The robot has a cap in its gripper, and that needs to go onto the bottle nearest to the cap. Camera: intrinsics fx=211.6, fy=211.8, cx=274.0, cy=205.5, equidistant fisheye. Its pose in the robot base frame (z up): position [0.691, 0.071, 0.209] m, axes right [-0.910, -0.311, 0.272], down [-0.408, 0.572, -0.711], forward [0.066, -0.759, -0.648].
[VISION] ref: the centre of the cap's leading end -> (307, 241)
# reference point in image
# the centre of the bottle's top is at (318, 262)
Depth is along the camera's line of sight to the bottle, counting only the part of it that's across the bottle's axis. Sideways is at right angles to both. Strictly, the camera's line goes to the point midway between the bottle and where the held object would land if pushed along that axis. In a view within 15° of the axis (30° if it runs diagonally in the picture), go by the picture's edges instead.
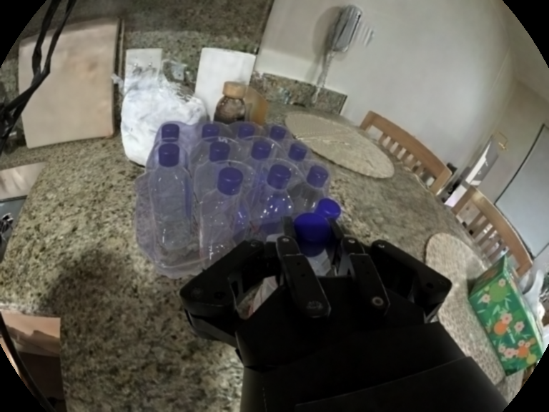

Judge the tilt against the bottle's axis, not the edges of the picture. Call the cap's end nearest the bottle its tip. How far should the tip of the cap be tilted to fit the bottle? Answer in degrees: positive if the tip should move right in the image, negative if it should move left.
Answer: -9°
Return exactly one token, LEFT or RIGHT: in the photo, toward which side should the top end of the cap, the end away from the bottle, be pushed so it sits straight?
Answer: RIGHT
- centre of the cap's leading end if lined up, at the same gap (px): (328, 250)
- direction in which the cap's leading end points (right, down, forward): [-0.05, 0.71, 0.71]
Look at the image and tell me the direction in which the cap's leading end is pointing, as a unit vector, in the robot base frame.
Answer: [-0.20, -0.12, -0.97]
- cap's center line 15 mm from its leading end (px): (311, 230)
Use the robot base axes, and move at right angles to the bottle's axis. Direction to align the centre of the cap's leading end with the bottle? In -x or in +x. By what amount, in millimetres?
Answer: 18.2 mm -x
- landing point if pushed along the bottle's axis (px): (299, 254)
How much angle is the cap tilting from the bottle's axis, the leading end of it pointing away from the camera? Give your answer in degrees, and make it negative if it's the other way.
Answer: 10
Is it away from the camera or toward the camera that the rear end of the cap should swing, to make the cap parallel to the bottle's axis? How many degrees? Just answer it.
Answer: 10° away
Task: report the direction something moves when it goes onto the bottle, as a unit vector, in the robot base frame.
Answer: [0.00, 0.00, -1.00]
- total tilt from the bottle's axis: 13°
